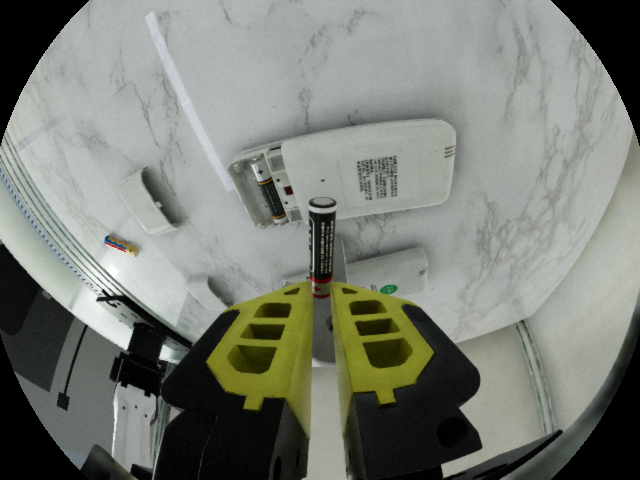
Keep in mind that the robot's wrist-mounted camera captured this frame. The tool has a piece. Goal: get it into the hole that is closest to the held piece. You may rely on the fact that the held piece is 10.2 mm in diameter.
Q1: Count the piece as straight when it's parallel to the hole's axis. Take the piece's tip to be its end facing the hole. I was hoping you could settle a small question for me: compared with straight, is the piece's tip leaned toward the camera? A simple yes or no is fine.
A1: Yes
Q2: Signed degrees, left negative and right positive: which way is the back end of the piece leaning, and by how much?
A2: +16°
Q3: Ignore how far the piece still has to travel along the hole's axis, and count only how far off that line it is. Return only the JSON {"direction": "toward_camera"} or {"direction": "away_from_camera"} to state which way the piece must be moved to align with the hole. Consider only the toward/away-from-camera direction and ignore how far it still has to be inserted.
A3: {"direction": "toward_camera"}
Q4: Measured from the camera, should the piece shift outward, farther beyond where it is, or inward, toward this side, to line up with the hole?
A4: Inward
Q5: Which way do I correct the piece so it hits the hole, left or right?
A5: right
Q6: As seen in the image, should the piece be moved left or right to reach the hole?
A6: Right
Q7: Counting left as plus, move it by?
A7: -1.5 mm
